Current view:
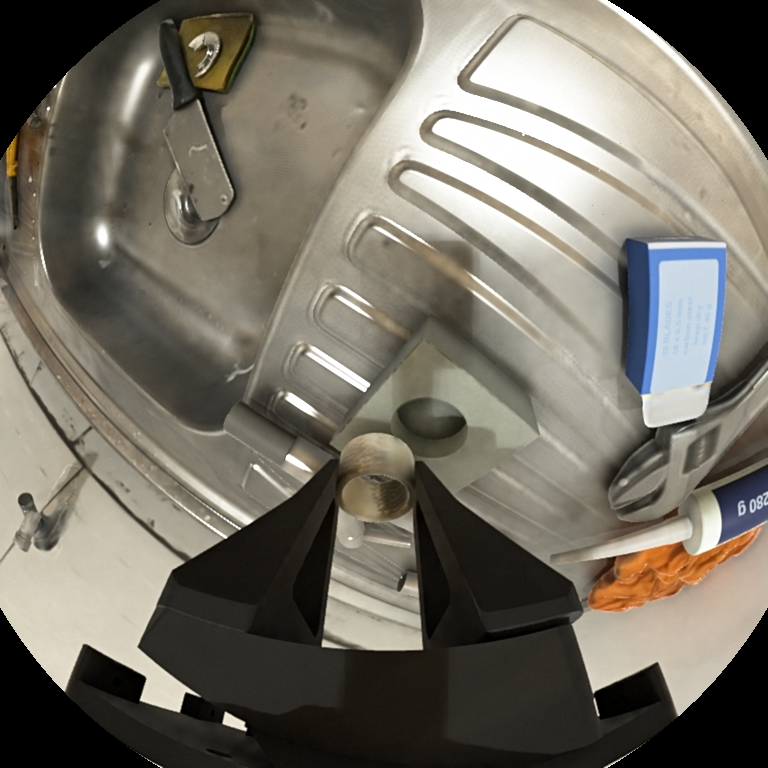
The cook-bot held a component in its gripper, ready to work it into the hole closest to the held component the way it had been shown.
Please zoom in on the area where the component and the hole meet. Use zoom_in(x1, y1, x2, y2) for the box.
zoom_in(270, 270, 560, 560)
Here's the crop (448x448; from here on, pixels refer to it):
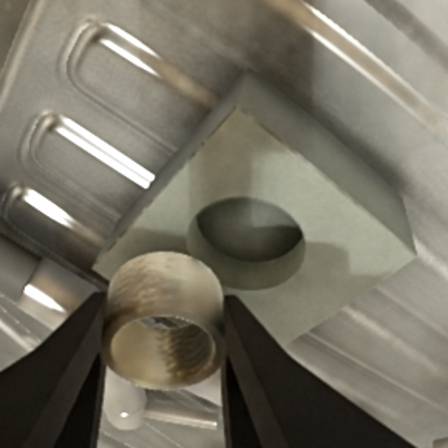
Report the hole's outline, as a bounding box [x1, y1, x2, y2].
[186, 197, 305, 290]
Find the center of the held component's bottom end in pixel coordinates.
(165, 295)
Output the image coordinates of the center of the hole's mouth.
(245, 247)
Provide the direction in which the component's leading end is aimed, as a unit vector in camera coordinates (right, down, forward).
[0.01, -0.46, 0.89]
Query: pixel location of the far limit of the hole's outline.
(231, 288)
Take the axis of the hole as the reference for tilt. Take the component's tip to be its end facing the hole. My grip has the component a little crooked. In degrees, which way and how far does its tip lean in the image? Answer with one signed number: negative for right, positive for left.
12.2°
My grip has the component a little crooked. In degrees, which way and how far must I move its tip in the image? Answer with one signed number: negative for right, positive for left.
-12.2°
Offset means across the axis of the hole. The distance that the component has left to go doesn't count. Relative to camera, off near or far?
Far
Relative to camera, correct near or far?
Near
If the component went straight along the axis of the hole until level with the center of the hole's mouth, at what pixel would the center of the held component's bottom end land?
(175, 266)
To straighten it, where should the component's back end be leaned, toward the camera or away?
It should be leaned away from the camera.
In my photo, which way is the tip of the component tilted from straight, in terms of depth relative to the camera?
Away from the camera
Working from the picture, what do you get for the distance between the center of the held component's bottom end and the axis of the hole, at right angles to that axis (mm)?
21.3 mm
